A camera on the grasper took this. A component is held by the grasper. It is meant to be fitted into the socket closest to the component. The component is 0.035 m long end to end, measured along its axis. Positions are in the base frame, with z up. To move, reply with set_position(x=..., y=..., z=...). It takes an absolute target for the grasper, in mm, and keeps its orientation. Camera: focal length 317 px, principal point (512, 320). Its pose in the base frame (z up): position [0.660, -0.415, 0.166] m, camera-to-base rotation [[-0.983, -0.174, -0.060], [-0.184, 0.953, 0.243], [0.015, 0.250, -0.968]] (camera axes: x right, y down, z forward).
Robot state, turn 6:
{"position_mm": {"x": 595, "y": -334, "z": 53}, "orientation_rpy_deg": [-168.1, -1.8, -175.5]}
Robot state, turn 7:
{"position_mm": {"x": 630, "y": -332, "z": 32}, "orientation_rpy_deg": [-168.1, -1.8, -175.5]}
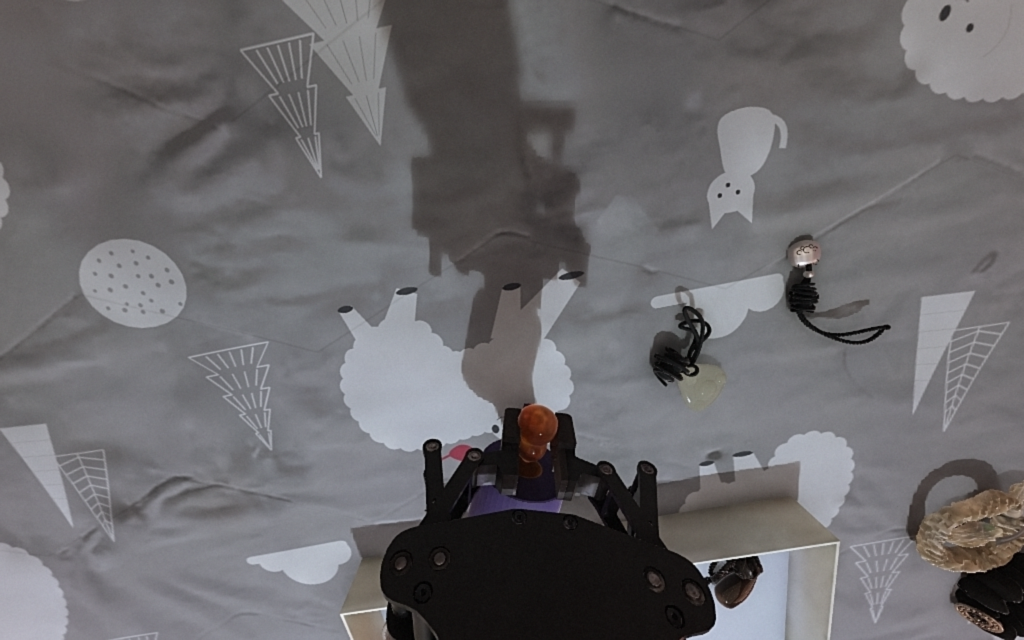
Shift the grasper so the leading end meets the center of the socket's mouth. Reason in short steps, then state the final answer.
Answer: Now at {"x": 630, "y": -332, "z": 32}
Move by {"x": 1, "y": 2, "z": 2}
x: 630 + 1 = 631
y: -332 + 2 = -330
z: 32 + 2 = 34
Answer: set_position(x=631, y=-330, z=34)
